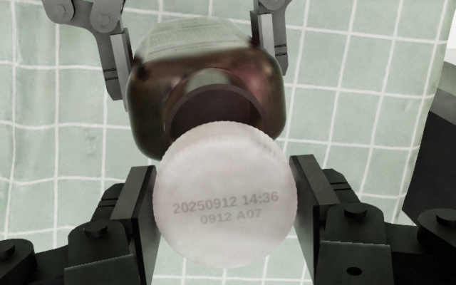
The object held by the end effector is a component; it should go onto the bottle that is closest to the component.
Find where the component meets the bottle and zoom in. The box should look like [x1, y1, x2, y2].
[70, 5, 350, 285]
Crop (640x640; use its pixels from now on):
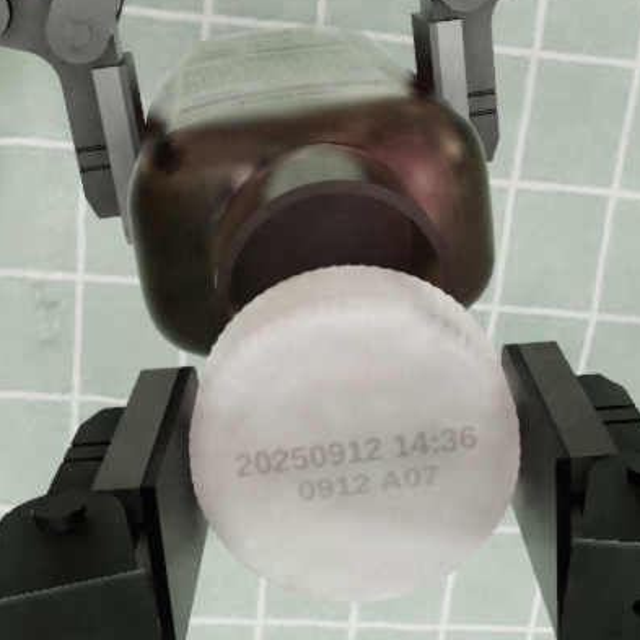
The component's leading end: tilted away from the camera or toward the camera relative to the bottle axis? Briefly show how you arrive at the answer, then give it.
If it were straight, the component would be seen about 25° from end-on
It's seen about 24° from end-on
Its back end leans 25 - 24 = 1° toward the camera, so its leading end points away from the camera
Answer: Away
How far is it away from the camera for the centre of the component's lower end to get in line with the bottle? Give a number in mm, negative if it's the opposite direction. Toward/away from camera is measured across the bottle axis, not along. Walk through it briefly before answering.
Leading end at (352, 412), bottle at (337, 298)
Gap along the axis ≈ 14.3 mm
Pushed straight on, it lands at (341, 372)
Its miss has a component of 71.8 px away from the camera
Scale that way ≈ 6.47 px/mm
Offset = 71.8 / 6.47 = 11.1 mm
Answer: -11.1
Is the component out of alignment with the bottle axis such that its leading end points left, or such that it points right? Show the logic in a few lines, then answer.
Leading end at (352, 412)
10 mm back along its center line: (354, 444)
If it were straight, that would be at (362, 445)
The difference has a component of 6.6 px left
At about 7.94 px/mm, that's 6.6 / 7.94 = 0.8 mm
Its back end leans asin(0.8 / 10) = 5° that way, so its leading end points right
Answer: Right
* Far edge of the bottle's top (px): (368, 405)
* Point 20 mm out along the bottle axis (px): (353, 349)
